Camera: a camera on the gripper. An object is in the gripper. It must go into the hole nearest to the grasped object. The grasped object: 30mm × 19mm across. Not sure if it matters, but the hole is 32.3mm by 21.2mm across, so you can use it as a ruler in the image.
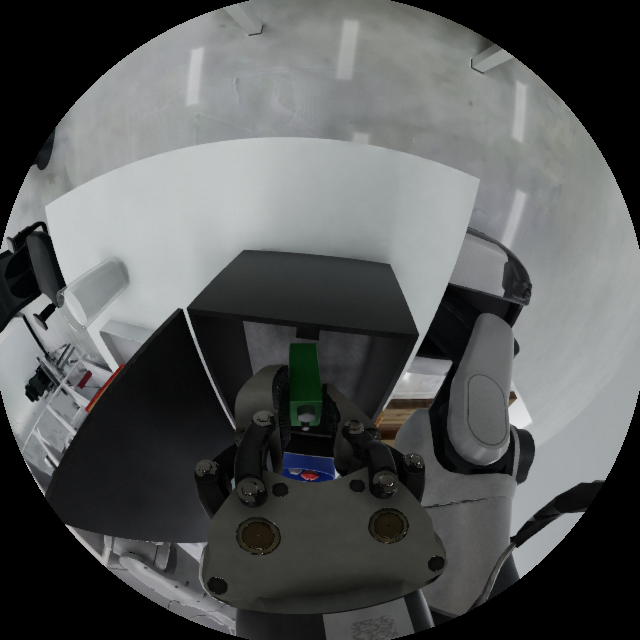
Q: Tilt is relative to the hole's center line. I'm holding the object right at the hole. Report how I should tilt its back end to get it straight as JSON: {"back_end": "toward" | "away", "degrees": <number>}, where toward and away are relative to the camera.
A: {"back_end": "away", "degrees": 3}
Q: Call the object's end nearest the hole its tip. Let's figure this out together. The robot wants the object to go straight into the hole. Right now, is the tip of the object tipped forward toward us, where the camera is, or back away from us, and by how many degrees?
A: Back away from us, 3 degrees.
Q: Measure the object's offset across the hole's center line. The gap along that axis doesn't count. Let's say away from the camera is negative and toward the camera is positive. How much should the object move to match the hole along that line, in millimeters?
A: +2 mm
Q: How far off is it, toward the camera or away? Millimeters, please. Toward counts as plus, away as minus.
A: -2 mm
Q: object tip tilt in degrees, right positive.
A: -10
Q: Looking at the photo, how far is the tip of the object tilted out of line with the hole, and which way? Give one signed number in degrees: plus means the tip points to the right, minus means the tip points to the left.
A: -10°
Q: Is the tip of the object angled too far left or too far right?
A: Too far left
